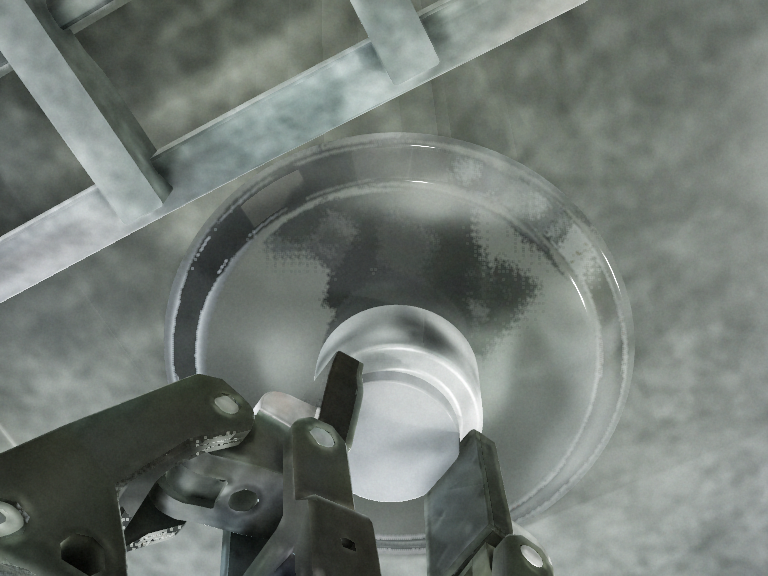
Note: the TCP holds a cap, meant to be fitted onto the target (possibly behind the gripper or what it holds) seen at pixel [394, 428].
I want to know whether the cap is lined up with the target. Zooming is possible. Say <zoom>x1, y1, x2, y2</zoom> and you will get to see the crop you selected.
<zoom>210, 280, 480, 550</zoom>
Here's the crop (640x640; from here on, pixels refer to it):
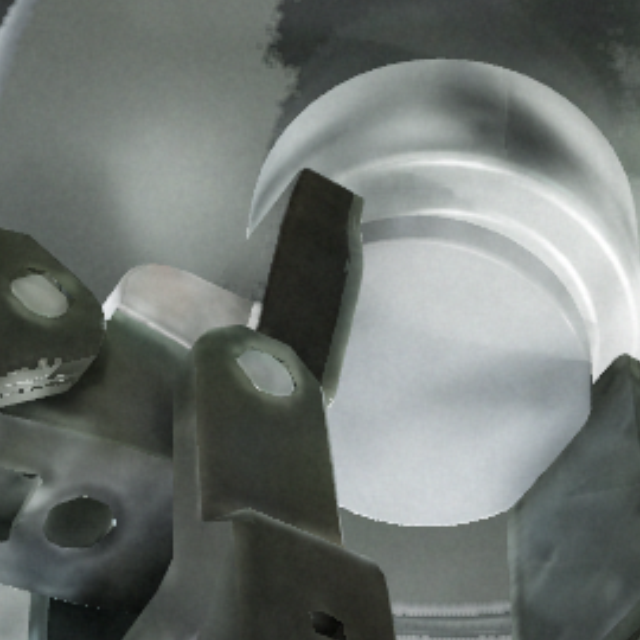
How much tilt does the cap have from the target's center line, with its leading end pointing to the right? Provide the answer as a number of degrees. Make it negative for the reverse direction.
+1
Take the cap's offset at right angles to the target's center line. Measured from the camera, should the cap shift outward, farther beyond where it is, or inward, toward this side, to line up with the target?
Outward
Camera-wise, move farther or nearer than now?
Farther
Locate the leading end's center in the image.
(423, 358)
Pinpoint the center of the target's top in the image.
(437, 352)
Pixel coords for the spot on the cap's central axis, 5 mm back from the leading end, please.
(420, 386)
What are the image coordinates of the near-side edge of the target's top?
(444, 216)
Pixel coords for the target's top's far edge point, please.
(430, 480)
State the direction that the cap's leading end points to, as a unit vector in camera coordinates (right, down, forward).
[0.06, -0.40, 0.92]
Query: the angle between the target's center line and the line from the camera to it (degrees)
32°
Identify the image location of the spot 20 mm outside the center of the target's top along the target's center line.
(432, 465)
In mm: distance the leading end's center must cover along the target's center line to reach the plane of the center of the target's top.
5 mm
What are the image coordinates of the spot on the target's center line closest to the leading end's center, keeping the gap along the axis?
(436, 380)
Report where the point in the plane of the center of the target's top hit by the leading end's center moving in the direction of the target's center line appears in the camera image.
(424, 330)
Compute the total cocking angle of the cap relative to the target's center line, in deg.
2°
